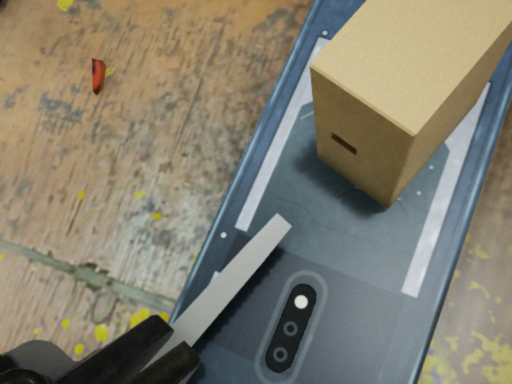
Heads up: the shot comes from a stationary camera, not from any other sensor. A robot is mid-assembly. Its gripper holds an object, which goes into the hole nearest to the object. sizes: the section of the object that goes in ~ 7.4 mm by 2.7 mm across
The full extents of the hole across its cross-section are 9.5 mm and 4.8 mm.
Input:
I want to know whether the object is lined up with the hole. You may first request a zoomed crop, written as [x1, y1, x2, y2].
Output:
[150, 70, 430, 350]
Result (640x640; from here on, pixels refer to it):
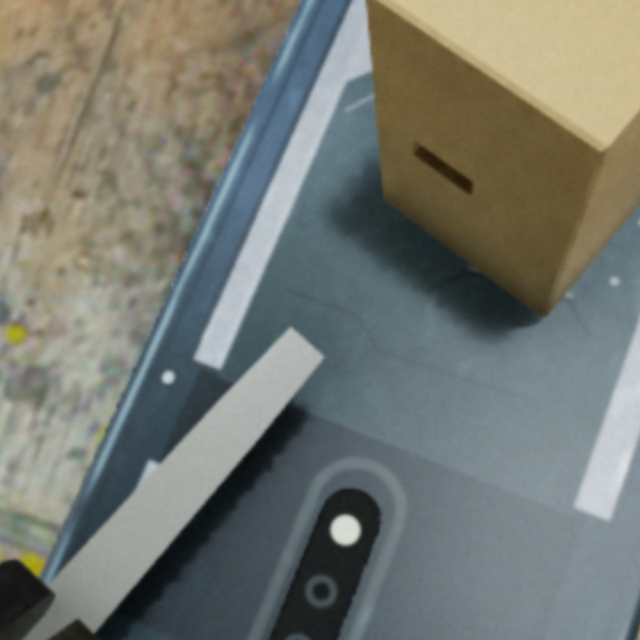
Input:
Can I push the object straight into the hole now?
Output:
Not yet. Swing the object's back end 2 degrees toward the camera, pivoting on its leading end. Roll it 15 degrees counterclockwise, as seen from its back end. Shift the object 1.4 mm left and 1.9 mm toward the camera. Then guide it straight in.
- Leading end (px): [307, 342]
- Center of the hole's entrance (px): [442, 167]
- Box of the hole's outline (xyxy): [413, 139, 473, 196]
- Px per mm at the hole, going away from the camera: 2.5
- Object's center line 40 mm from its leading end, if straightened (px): [93, 590]
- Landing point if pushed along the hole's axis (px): [447, 178]
